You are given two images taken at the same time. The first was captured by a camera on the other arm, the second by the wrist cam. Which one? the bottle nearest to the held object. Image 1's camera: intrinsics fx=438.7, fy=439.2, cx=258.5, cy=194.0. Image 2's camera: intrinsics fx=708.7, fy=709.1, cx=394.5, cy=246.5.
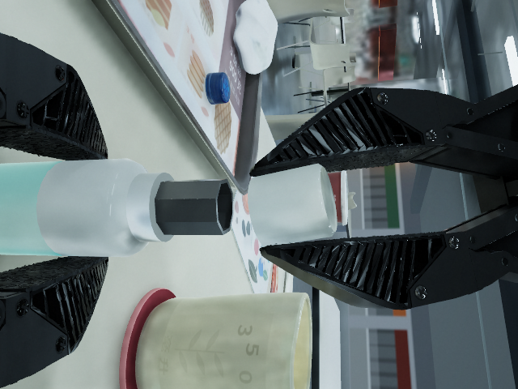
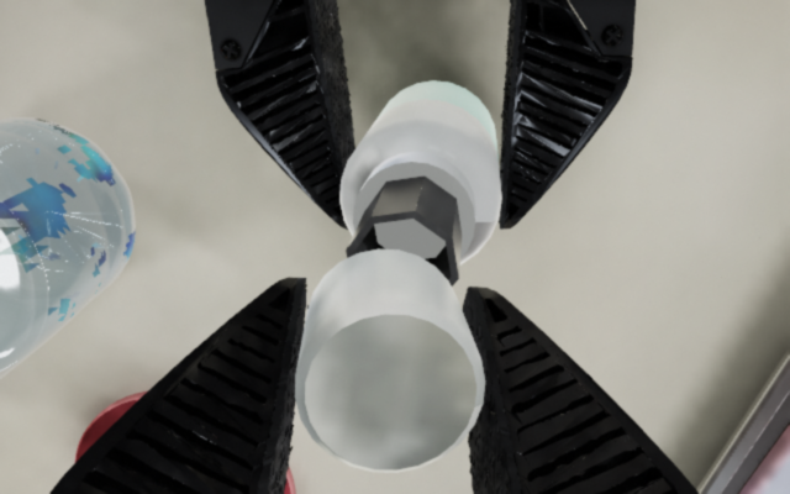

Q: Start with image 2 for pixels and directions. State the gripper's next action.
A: Swing the held object's rear end 8° left and 7° away from the camera, pivoting on its leading end. Shift the held object 6 mm towards the camera. Then slide it straight on.
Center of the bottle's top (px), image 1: [225, 206]
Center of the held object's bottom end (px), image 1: [261, 211]
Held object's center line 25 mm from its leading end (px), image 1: [325, 199]
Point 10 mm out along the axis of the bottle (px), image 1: [251, 206]
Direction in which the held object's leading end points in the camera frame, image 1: [-0.93, 0.19, 0.31]
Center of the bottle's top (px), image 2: [401, 264]
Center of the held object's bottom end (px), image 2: [384, 322]
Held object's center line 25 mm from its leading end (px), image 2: [390, 389]
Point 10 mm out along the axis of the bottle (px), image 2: [396, 286]
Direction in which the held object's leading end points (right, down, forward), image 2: [-0.05, -0.28, 0.96]
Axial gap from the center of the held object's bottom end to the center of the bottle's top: 12 mm
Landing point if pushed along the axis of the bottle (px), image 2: [392, 293]
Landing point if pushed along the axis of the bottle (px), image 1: [230, 212]

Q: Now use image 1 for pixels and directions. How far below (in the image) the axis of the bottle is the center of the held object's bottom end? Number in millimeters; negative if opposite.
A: 2
